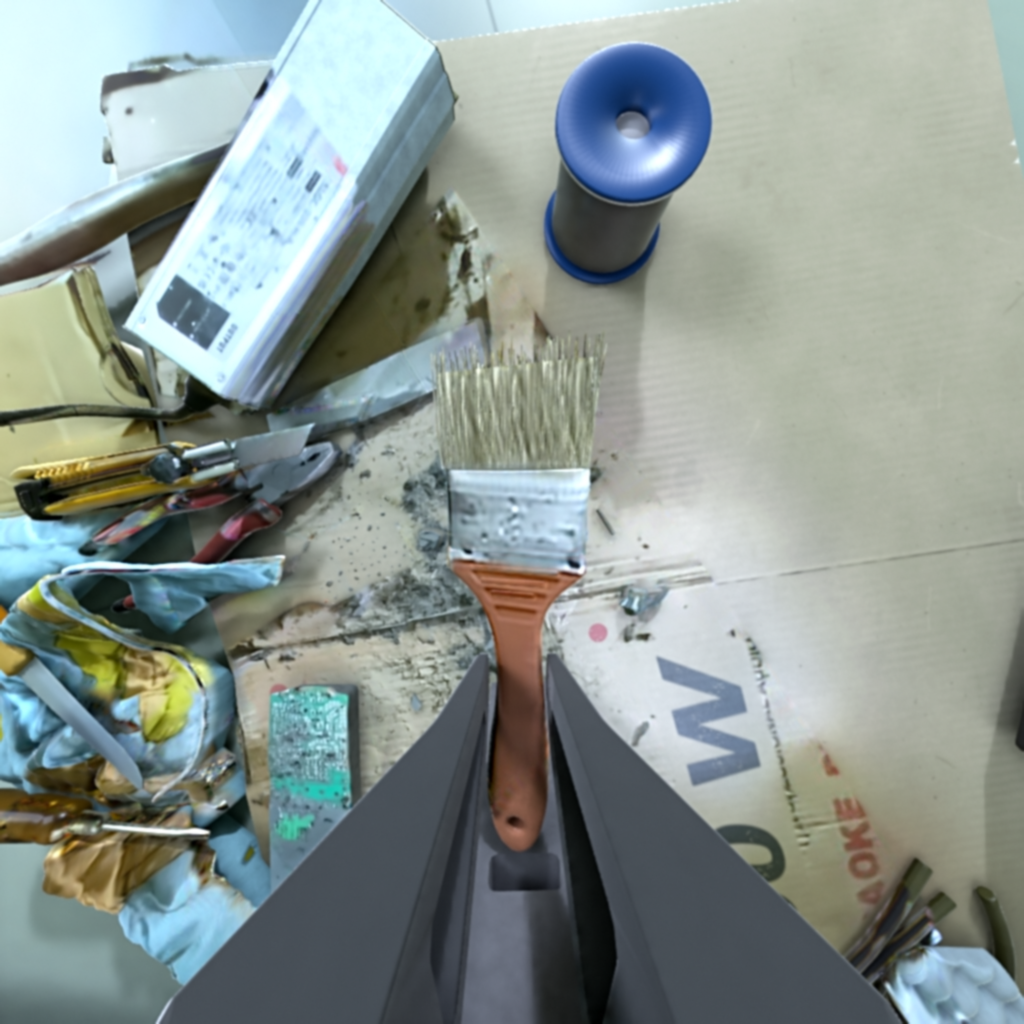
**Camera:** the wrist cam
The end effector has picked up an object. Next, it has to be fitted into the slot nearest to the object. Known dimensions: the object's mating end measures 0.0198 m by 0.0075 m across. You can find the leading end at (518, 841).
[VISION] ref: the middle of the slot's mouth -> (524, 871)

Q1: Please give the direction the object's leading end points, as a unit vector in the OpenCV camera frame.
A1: [0.01, 0.98, 0.17]
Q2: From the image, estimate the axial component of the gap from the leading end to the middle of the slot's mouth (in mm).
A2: 4 mm
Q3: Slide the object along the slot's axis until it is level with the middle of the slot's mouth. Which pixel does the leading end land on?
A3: (518, 854)
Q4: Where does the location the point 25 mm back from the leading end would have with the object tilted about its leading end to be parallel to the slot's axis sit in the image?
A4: (516, 767)
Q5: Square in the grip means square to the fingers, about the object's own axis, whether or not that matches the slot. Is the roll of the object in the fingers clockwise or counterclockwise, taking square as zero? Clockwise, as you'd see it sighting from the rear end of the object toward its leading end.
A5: Clockwise
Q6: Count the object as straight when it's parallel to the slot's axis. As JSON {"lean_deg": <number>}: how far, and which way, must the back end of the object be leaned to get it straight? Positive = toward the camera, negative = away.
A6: {"lean_deg": -10}
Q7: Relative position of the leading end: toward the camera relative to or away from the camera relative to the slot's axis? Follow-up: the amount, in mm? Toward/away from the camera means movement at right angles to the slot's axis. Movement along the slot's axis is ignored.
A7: Away, 5 mm
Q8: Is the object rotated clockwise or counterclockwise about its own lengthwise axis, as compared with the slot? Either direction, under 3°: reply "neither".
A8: Clockwise
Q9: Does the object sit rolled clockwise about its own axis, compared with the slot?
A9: Yes
